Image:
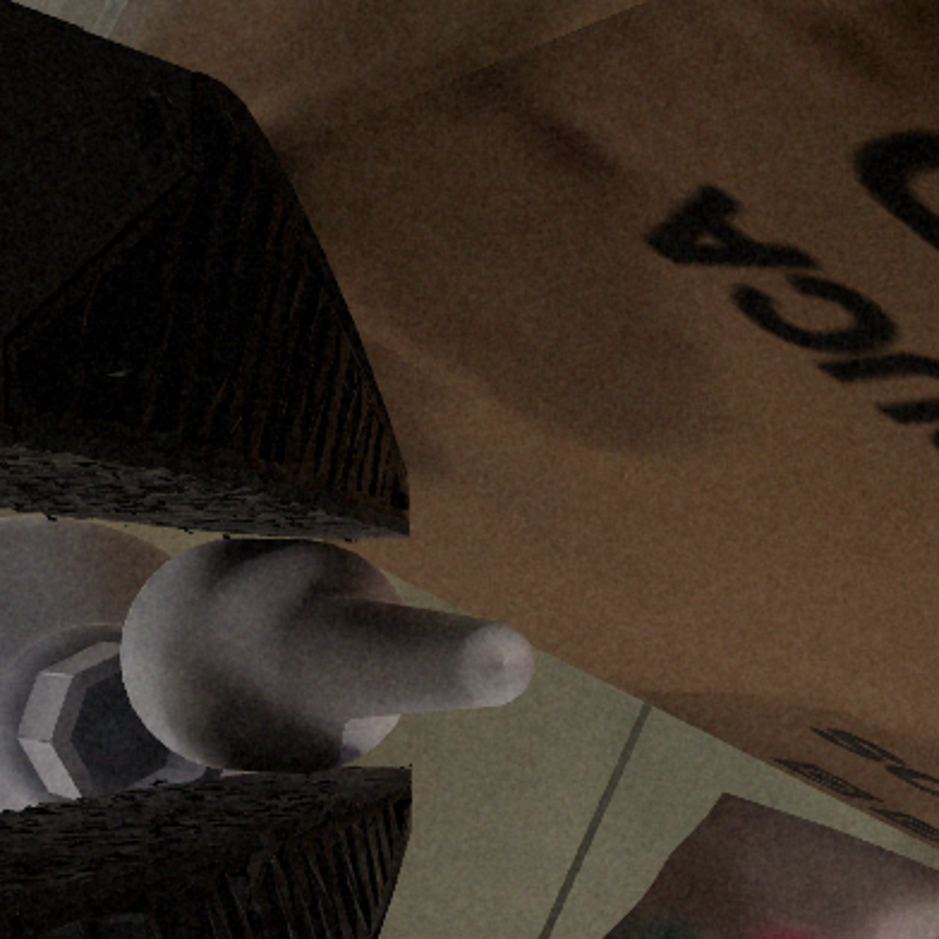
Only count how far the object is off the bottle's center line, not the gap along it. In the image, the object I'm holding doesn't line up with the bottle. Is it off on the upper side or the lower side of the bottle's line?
upper
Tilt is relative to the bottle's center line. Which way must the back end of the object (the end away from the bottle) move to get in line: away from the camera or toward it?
Toward it
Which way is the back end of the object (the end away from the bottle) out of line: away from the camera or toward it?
Away from the camera
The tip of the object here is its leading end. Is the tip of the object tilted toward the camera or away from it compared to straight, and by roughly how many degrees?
Toward the camera, 7°
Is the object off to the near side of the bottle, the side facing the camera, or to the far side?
far
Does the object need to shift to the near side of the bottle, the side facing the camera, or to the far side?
near
